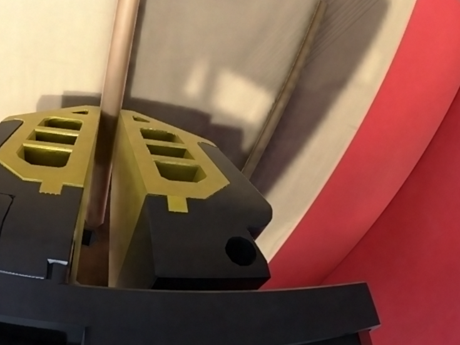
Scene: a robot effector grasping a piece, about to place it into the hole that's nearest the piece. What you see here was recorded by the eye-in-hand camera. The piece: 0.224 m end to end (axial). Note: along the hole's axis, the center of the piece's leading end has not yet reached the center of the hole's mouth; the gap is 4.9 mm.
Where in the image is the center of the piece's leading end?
[94, 220]

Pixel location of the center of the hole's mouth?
[84, 237]

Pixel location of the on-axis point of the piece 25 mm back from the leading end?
[101, 171]

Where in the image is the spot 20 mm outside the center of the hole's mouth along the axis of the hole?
[92, 203]

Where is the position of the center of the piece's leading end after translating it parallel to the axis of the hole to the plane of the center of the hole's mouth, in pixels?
[92, 228]

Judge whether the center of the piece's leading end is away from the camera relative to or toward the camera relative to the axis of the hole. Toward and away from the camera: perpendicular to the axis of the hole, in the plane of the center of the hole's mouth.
away

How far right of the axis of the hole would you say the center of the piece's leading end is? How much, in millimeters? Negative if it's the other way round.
2

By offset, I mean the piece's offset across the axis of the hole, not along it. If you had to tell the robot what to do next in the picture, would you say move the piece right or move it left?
I'd say move it left.

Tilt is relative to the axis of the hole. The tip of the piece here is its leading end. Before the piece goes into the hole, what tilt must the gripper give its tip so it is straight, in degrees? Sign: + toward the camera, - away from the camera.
-4.4°

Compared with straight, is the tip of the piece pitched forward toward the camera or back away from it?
The tip is pitched forward toward the camera.

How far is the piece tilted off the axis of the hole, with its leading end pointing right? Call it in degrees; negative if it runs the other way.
4.0

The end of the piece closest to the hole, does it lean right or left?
It leans right.
